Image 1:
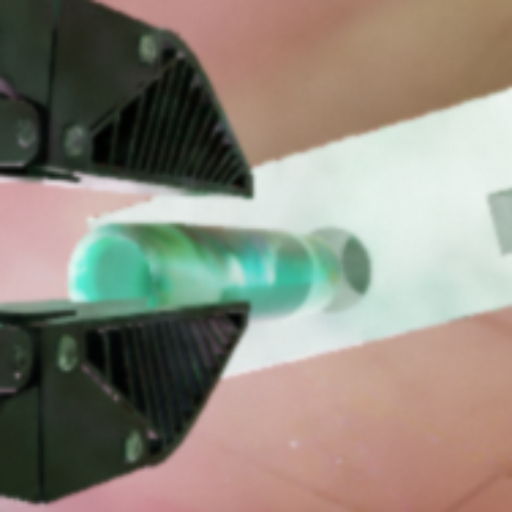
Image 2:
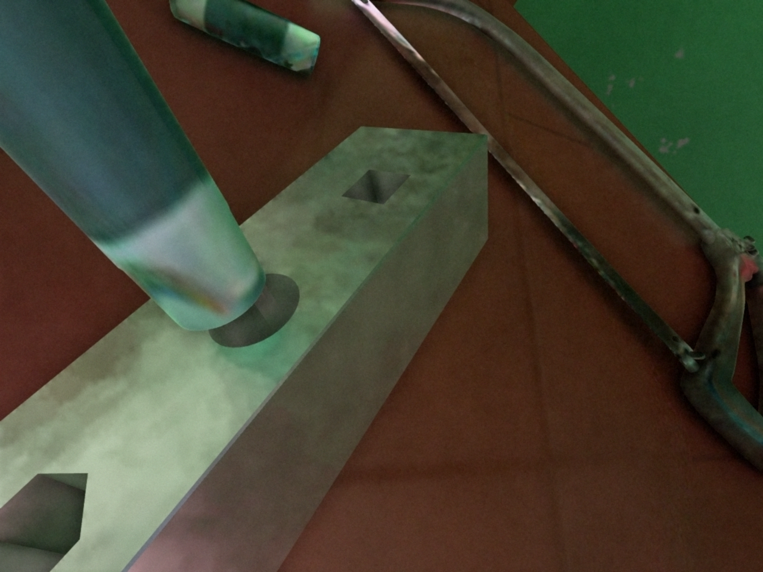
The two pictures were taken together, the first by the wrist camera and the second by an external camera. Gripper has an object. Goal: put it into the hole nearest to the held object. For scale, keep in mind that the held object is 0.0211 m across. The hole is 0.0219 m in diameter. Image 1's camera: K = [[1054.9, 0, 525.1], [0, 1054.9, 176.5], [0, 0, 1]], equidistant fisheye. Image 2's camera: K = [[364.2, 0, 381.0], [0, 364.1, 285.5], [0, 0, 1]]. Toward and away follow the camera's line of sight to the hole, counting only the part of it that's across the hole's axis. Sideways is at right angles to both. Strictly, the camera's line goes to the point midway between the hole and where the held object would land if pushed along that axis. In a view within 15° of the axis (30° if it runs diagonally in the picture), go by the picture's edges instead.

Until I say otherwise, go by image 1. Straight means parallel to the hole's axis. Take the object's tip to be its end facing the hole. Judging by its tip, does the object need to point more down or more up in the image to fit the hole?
up
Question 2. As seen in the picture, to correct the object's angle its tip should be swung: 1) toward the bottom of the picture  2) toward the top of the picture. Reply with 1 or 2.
2
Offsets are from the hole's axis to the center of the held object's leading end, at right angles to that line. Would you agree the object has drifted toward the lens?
No
